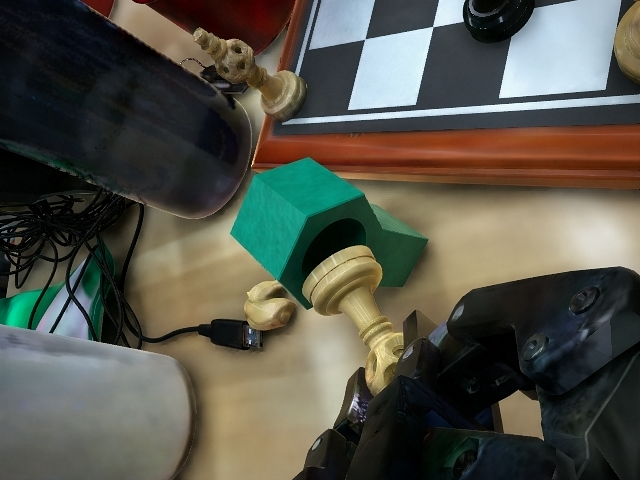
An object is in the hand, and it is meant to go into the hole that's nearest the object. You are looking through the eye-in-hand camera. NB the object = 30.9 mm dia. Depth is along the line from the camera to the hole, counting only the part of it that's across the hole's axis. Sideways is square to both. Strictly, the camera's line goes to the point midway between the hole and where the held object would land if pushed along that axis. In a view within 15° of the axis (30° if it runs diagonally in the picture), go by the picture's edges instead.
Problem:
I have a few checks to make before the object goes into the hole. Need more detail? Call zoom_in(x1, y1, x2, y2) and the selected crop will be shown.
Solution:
zoom_in(260, 200, 460, 400)
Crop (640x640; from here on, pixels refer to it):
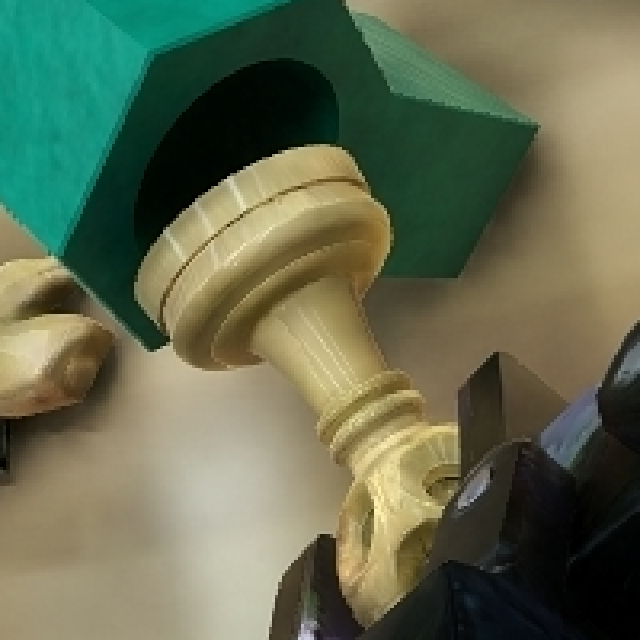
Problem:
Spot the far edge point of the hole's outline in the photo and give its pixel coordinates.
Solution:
(296, 222)
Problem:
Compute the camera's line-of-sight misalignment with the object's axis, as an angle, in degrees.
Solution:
65°
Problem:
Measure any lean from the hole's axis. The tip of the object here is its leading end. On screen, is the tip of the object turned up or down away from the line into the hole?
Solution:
up
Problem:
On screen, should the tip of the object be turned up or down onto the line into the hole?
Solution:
down
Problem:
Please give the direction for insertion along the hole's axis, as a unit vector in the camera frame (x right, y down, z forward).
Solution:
[-0.60, -0.49, 0.64]
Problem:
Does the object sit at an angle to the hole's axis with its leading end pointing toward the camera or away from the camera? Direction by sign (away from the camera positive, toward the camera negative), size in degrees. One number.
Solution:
-10
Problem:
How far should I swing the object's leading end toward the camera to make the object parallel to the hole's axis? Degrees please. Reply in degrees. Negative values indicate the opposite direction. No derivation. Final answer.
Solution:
-10
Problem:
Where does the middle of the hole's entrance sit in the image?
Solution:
(240, 174)
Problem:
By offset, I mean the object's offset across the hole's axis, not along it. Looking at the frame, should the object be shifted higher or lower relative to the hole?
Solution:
Higher
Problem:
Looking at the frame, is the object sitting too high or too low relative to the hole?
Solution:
Too low
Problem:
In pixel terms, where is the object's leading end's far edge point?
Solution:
(292, 263)
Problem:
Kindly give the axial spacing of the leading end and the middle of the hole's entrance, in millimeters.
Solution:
5 mm
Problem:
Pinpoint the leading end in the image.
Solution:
(247, 233)
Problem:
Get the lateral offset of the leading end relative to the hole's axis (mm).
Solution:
5 mm
